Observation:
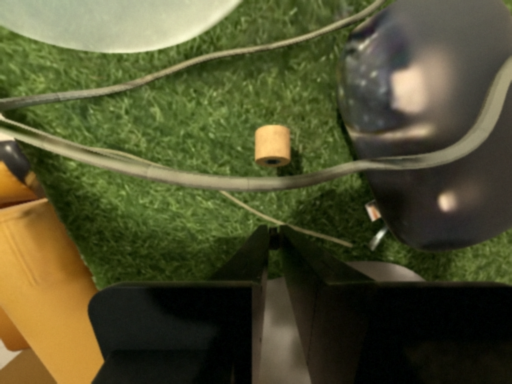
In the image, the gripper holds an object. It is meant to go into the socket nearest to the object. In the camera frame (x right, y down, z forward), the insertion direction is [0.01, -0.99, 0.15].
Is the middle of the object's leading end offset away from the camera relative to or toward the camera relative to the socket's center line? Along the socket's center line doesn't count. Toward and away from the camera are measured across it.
Away
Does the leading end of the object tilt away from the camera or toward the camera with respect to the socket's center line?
Toward
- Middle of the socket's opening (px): (272, 161)
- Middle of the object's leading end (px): (273, 226)
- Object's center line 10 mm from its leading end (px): (272, 244)
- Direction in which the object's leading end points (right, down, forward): [0.01, -0.99, -0.12]
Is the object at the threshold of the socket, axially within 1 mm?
No
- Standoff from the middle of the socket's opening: 35 mm
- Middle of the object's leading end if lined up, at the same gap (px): (272, 226)
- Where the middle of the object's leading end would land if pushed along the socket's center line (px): (273, 164)
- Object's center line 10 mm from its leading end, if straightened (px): (273, 246)
